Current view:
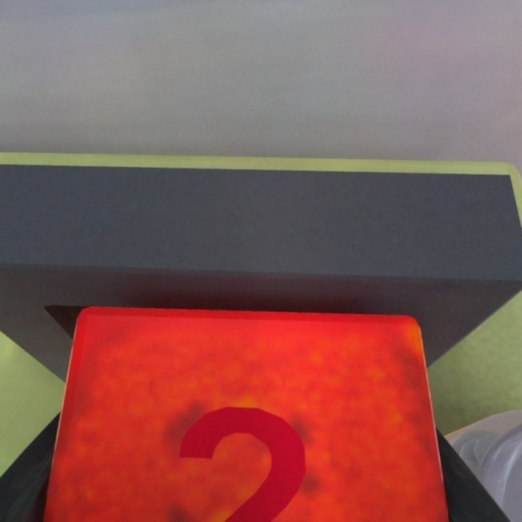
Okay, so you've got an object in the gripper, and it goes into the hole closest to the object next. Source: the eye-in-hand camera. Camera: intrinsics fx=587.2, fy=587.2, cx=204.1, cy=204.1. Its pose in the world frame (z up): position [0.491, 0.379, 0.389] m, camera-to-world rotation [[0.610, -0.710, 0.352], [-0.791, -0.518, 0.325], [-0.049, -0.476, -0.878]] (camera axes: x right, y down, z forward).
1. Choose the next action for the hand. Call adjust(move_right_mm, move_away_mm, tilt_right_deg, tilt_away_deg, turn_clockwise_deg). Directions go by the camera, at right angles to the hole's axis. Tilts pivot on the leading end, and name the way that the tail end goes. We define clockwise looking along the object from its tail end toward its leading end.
adjust(-11.9, 22.6, -1, 4, 0)
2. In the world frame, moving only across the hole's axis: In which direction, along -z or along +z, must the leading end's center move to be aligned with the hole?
-z
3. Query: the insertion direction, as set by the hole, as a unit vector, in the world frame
[0.83, 0.56, 0.00]
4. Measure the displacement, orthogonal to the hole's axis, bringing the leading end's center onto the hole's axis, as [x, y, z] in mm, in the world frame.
[-7.2, 10.6, -22.1]
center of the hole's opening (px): (195, 348)
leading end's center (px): (244, 358)
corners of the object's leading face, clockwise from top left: (79, 301), (418, 310), (358, 398), (130, 389)
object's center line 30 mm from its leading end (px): (242, 509)
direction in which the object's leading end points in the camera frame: [0.05, -0.85, 0.53]
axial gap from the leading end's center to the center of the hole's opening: 7 mm
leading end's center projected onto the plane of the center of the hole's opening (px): (245, 326)
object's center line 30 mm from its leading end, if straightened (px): (240, 509)
